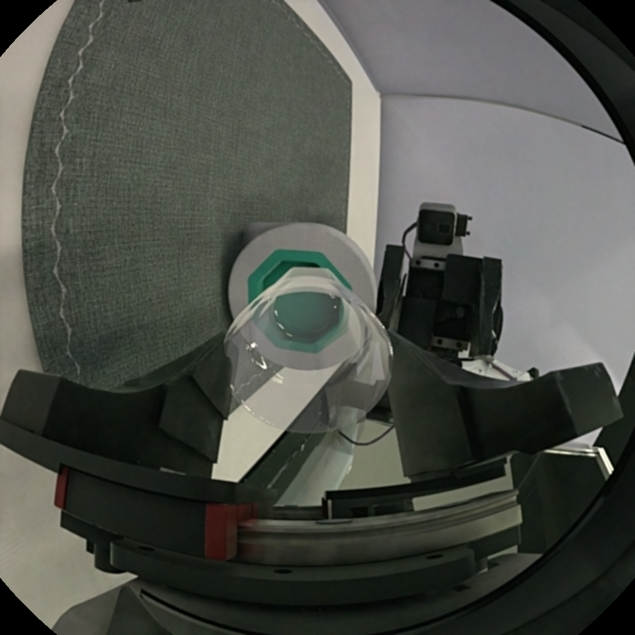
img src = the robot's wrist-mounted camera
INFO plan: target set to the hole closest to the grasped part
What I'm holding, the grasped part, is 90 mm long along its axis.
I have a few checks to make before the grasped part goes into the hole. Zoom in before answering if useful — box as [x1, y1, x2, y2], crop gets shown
[150, 190, 380, 420]
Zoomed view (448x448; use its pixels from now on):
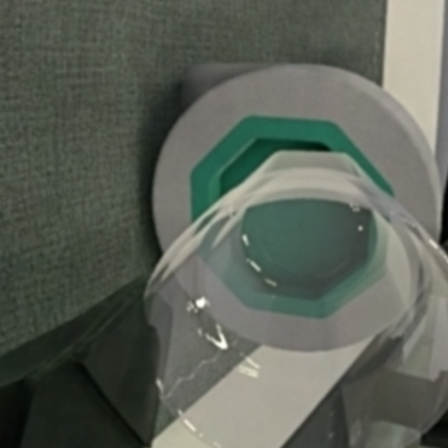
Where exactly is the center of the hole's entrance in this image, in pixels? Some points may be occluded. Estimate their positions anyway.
[286, 222]
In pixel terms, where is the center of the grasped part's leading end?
[309, 229]
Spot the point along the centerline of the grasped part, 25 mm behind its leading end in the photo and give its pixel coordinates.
[308, 253]
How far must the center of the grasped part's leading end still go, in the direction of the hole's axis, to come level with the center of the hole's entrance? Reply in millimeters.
6.8 mm
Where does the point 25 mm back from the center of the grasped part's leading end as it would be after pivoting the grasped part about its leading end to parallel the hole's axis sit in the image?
[292, 252]
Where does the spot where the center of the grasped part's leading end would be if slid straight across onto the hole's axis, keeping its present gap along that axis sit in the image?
[281, 227]
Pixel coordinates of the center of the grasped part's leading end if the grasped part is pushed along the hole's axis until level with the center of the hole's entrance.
[313, 223]
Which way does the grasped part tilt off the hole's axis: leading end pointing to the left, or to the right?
Left
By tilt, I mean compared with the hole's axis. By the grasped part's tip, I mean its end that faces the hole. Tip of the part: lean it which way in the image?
Right
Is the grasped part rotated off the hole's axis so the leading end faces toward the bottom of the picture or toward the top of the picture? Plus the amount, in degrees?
0 deg
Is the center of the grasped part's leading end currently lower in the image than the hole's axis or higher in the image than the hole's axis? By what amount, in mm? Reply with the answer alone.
0.1 mm lower
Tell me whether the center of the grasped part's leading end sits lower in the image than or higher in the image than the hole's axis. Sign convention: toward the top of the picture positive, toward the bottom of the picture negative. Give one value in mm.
-0.1
